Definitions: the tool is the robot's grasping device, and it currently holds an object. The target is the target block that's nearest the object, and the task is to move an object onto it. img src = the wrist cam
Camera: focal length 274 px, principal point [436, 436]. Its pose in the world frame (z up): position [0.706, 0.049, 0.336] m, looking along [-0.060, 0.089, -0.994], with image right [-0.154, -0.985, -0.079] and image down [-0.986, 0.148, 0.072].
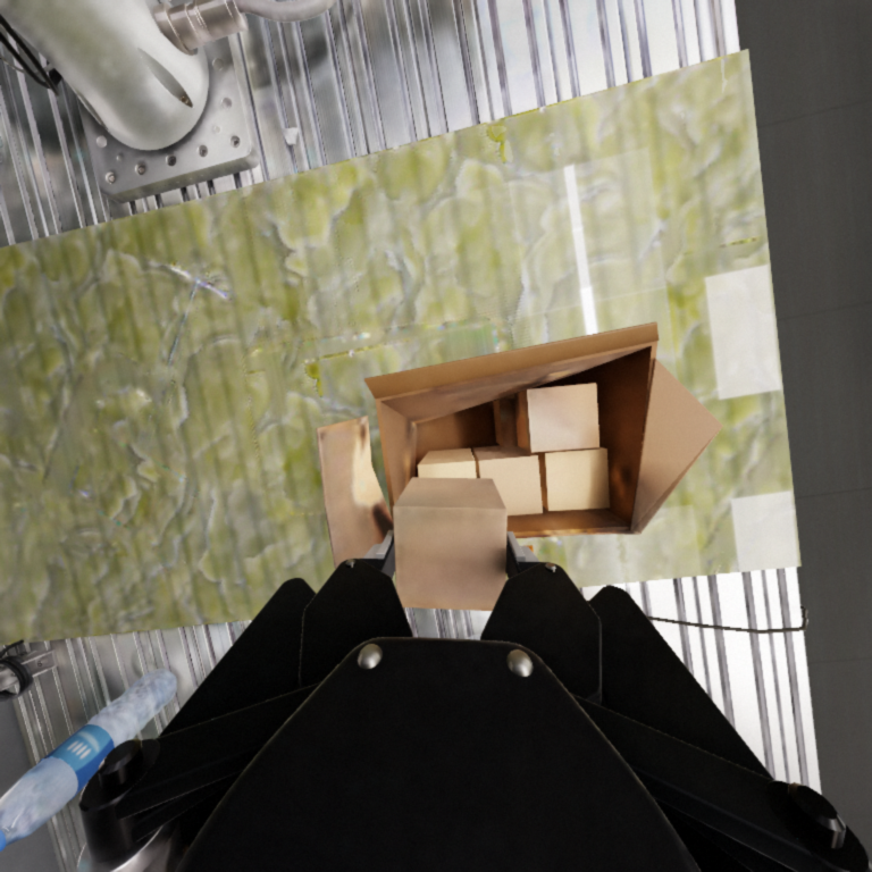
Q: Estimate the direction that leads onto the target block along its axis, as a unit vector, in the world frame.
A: [0.00, 0.00, -1.00]
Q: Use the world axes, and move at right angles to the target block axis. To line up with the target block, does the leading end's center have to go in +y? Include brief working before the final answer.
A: Move right ≈ -5.2 mm, along [-0.24, -0.97, 0.00]
Move away from the camera ≈ 2.3 mm, along [-0.97, 0.24, 0.00]
y: -5.2 × -0.97 + 2.3 × 0.24 = 5.6 mm
Answer: yes
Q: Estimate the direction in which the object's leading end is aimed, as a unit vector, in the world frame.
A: [0.07, 0.01, -1.00]
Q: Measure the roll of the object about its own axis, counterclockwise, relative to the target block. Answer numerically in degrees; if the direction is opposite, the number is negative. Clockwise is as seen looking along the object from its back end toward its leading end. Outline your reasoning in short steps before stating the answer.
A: Across its leading end, its midline runs from [412, 514] to [493, 516]
Matched to the target block, that would run from [412, 517] to [493, 513]
So it's rolled about 4° clockwise
Answer: -4
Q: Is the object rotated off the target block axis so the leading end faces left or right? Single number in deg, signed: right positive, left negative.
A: -1
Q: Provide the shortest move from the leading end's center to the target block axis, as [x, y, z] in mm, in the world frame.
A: [-1.0, 5.6, 0.0]
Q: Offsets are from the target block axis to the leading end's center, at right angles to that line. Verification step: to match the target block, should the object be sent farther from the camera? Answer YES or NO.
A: YES
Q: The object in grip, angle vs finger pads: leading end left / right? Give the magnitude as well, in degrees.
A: 0°
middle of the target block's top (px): [448, 491]
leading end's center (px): [452, 515]
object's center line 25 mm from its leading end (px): [452, 532]
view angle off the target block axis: 16°
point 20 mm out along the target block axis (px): [447, 497]
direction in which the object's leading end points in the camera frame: [0.06, -0.14, 0.99]
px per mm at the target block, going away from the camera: 1.0
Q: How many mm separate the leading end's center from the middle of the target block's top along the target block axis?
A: Can't tell exactly from this far: about 46 to 75 mm. A closer look would settle it.
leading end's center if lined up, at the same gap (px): [444, 517]
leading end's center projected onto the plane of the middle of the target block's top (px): [453, 489]
